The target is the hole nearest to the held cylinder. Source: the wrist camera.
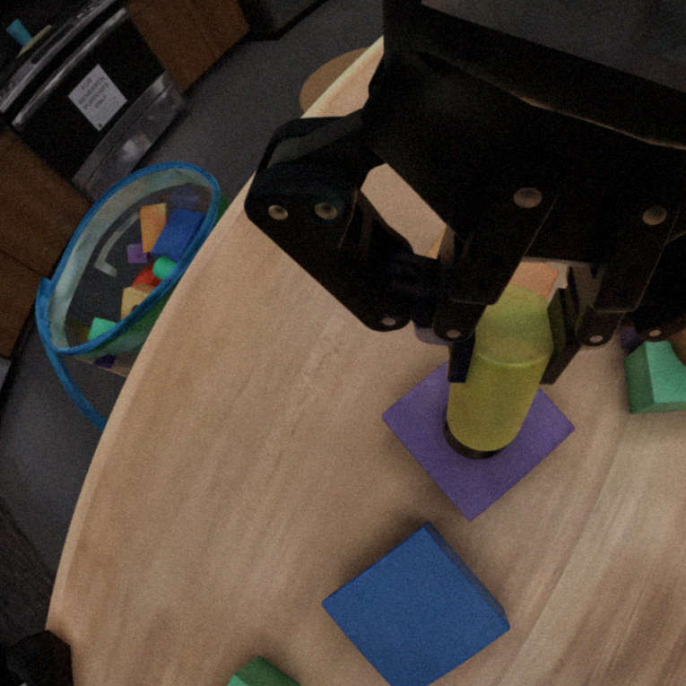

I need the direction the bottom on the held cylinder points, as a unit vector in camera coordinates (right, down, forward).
[0.01, 0.52, 0.85]
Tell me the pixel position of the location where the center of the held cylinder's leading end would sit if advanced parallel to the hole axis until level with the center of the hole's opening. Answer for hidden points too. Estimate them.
(483, 419)
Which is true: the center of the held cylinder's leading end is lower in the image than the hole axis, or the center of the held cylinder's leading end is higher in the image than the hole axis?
higher
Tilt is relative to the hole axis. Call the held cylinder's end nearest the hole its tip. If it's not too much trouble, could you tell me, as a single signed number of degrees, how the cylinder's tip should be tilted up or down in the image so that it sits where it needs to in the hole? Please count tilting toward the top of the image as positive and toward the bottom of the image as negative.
+18°
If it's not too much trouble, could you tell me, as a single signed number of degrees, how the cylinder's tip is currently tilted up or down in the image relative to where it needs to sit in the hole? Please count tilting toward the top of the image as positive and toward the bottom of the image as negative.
-18°
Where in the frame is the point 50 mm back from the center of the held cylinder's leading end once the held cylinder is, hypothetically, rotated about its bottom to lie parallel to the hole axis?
(491, 397)
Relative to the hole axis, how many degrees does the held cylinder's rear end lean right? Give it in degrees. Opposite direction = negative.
5
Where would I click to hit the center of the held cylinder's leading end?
(484, 416)
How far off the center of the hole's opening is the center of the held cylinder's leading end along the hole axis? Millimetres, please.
Hard to tell when looking along the axis: probably 0 to 17 mm. A side view would settle it.
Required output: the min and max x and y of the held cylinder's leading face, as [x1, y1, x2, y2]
[446, 384, 520, 451]
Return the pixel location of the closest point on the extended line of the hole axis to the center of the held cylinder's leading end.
(479, 419)
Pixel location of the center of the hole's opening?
(478, 422)
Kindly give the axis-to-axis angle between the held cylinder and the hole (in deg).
19 deg
